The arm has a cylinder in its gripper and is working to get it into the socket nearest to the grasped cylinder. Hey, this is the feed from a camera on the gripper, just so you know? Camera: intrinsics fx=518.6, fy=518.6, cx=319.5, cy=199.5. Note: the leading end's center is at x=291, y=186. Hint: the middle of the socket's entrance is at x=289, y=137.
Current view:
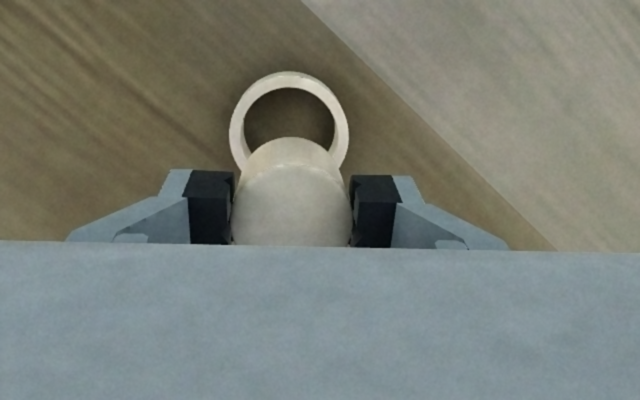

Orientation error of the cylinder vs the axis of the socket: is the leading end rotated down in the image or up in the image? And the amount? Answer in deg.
0°
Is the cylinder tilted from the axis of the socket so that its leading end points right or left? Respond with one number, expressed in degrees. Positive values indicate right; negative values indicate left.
-1
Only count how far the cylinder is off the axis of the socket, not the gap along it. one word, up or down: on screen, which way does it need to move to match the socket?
up
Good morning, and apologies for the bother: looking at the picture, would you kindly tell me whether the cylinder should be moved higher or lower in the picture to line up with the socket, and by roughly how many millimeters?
Higher, by 7.6 mm
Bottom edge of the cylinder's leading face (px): x=291, y=232
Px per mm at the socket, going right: 3.0
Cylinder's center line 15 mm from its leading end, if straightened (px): x=290, y=203
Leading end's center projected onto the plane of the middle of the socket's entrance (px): x=291, y=159
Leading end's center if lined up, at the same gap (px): x=288, y=160
